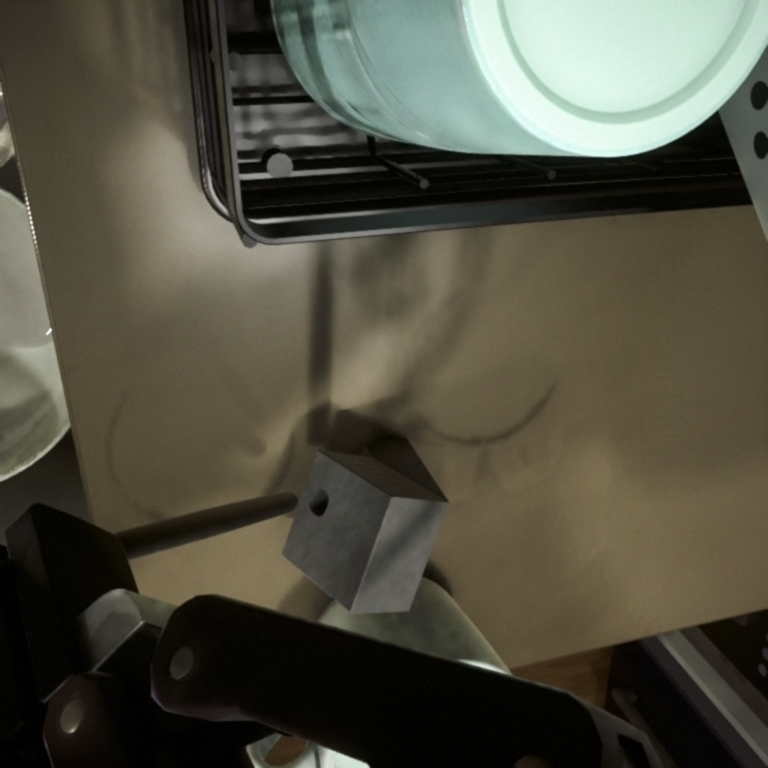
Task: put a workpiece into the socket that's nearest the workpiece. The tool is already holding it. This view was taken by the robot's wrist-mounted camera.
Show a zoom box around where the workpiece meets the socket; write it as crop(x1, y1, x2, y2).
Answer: crop(210, 420, 360, 570)
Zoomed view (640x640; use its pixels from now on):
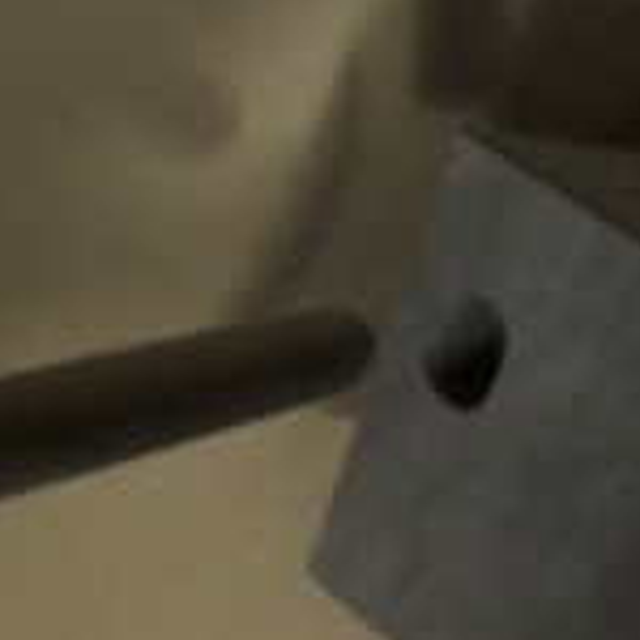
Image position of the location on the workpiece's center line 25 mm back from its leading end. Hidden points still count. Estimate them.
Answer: [253, 369]
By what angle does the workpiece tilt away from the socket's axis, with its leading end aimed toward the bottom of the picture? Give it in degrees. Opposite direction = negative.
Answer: -5
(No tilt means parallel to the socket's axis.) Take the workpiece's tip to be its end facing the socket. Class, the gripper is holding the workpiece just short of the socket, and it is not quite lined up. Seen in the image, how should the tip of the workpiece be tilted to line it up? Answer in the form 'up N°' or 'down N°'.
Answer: down 5°
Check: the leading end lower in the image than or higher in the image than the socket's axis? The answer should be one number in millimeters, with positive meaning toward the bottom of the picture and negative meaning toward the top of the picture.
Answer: 0.8
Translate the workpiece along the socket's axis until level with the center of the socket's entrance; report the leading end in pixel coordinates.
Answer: [414, 353]
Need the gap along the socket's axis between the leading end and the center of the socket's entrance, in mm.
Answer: 9.4 mm
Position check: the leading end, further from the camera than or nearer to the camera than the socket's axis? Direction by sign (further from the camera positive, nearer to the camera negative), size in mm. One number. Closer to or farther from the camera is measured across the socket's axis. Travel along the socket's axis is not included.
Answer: 6.9
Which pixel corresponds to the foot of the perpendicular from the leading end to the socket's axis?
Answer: [384, 342]
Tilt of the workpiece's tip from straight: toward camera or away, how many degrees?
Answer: Away, 36°
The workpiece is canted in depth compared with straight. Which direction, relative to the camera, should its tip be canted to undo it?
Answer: Toward the camera
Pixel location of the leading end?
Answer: [335, 347]
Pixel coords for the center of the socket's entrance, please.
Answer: [464, 349]
